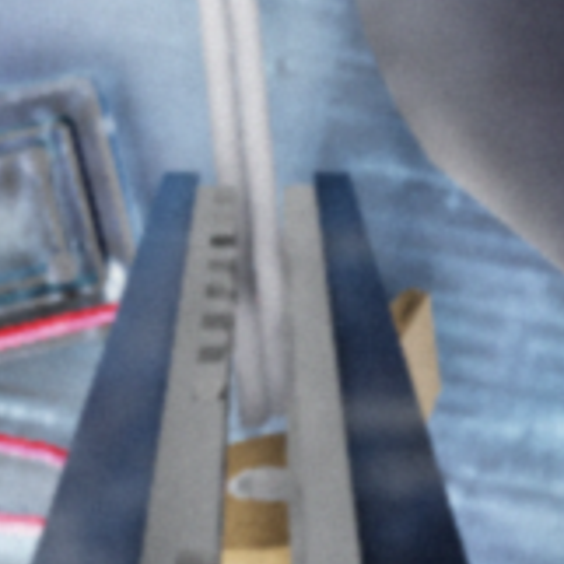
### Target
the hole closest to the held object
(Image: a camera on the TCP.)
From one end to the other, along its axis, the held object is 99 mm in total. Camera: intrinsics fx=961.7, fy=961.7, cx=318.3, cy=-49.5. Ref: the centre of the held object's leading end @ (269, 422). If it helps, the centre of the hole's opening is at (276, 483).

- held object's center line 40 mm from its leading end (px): (229, 19)
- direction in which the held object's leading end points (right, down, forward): [0.11, 0.99, -0.08]
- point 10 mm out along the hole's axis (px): (264, 371)
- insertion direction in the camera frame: [0.12, 0.99, -0.06]
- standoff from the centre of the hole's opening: 2.3 mm
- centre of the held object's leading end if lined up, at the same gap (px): (274, 457)
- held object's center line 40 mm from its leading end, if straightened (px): (224, 19)
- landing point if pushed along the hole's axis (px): (272, 446)
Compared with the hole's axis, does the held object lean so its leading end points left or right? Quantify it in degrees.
left, 1°
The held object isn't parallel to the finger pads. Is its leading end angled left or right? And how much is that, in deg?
right, 7°
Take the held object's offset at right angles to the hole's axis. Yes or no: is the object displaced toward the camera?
No
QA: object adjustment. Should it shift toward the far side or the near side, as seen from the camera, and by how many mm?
Near side, 7.7 mm
